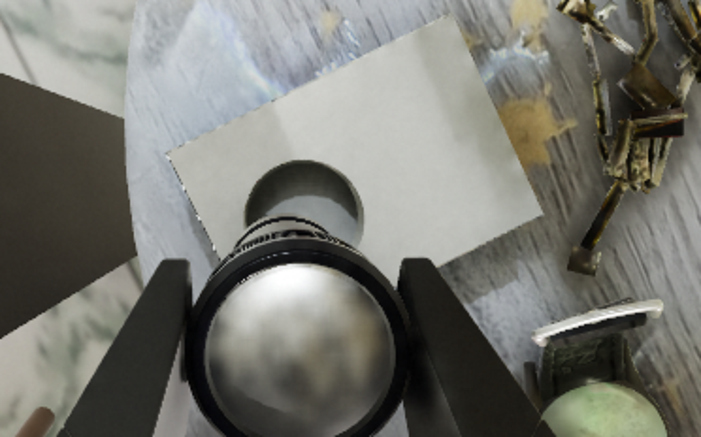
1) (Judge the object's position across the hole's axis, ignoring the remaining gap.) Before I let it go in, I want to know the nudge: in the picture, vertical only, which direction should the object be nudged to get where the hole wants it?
Up
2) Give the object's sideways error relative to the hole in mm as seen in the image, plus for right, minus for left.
-4.5 mm
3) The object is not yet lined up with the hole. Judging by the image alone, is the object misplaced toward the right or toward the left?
Toward the left
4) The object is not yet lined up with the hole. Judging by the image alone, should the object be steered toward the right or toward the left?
Toward the right
